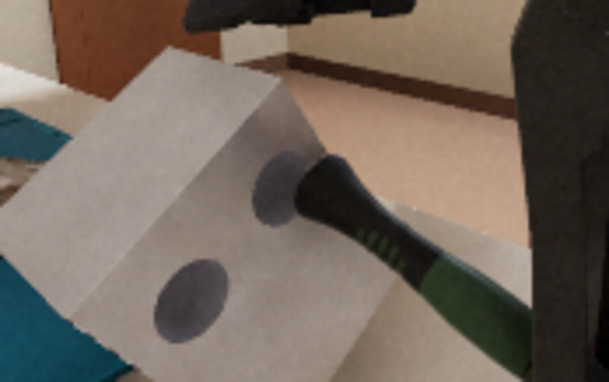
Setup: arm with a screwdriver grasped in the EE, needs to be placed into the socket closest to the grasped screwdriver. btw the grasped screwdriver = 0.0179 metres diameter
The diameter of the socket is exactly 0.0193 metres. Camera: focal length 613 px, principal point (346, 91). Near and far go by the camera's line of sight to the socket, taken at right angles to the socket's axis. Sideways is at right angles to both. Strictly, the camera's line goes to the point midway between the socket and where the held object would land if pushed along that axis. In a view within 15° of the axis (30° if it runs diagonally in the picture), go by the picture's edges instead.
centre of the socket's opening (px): (283, 188)
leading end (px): (314, 180)
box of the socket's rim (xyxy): [252, 150, 312, 226]
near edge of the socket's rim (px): (257, 177)
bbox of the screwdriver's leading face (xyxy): [289, 151, 338, 209]
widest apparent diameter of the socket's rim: 80 px
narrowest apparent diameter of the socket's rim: 54 px
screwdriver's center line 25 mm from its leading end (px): (391, 240)
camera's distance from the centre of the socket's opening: 15.3 cm
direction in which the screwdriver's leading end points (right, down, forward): [-0.73, -0.48, 0.48]
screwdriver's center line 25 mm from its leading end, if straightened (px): (392, 213)
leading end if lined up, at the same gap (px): (293, 193)
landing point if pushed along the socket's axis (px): (304, 176)
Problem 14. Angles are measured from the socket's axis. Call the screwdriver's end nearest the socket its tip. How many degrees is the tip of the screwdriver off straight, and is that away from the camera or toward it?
14°, toward the camera
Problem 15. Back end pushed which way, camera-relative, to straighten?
Toward the camera.
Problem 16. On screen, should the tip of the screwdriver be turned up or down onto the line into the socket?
down
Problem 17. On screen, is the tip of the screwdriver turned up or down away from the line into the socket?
up
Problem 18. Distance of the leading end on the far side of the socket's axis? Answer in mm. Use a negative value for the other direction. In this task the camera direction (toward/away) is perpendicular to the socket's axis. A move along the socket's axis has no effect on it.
5
